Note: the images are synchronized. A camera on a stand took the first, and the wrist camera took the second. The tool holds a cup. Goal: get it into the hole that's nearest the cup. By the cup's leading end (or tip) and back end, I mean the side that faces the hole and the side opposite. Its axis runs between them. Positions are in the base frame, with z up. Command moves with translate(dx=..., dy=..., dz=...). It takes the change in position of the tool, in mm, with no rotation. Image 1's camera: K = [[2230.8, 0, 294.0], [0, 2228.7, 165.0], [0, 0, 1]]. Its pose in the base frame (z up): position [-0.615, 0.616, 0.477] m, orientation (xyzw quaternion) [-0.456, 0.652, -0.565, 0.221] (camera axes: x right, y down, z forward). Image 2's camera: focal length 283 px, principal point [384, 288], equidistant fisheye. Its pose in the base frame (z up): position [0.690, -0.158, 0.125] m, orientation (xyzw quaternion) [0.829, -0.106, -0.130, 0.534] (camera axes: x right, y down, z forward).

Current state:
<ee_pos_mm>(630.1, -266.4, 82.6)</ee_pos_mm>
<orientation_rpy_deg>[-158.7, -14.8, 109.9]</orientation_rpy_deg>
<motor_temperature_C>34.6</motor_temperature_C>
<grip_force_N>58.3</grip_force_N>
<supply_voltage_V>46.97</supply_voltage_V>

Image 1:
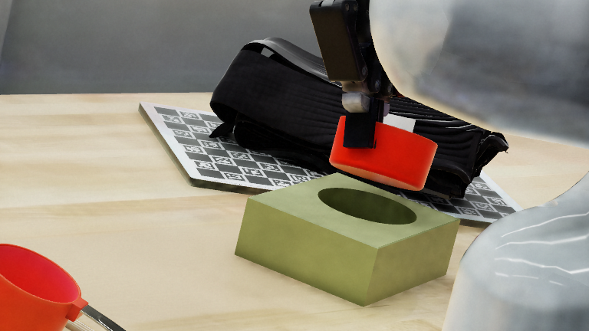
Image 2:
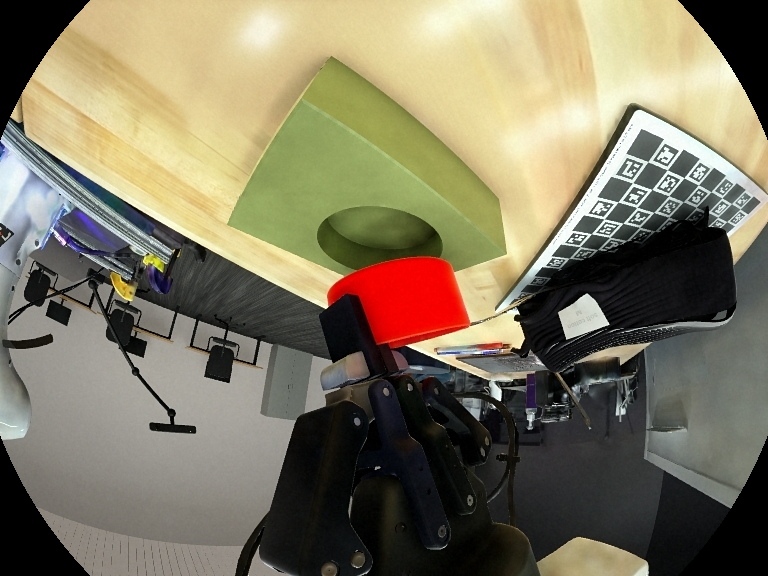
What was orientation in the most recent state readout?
[-158.7, -14.8, 109.9]

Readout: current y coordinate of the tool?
-266.4

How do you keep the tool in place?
translate(dx=0.0, dy=0.0, dz=0.0)
